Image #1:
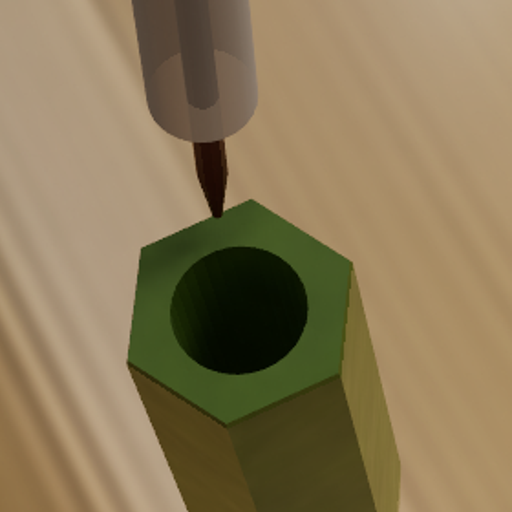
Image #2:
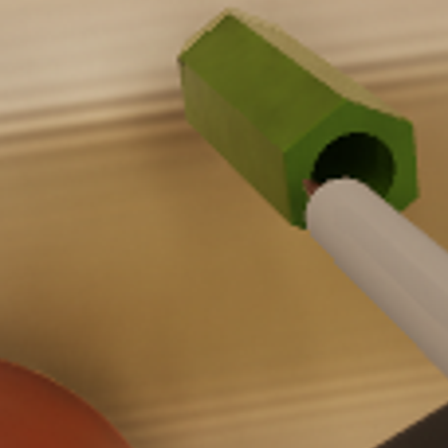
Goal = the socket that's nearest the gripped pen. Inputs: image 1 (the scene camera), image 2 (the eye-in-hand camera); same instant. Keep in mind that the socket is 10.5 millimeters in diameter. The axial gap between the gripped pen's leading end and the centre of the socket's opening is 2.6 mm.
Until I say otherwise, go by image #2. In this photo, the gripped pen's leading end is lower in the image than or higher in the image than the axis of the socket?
Higher
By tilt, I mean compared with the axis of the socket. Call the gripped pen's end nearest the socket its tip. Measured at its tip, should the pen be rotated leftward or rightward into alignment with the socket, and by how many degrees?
Leftward, 5°
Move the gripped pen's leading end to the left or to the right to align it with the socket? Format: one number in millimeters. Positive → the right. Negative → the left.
6.9
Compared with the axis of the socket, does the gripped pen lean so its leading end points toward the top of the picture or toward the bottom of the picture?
Down
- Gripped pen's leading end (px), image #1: (217,214)
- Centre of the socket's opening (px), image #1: (239,310)
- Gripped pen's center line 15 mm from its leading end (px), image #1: (203,103)
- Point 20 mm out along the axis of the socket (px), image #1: (203,198)
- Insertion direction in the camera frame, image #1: [0.01, 0.28, 0.96]
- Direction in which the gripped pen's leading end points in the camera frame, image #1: [-0.05, 0.40, 0.91]
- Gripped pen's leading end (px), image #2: (305,181)
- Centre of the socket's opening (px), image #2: (353,174)
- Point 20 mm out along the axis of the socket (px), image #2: (421,231)
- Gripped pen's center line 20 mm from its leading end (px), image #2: (352,224)
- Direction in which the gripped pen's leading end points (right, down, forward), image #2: [-0.29, -0.25, 0.92]
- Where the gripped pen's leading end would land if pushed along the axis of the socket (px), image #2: (298,174)
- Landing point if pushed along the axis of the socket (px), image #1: (221,228)
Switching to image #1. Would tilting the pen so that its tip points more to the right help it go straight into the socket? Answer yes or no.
yes
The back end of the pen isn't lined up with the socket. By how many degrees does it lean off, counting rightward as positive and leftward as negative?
+6°
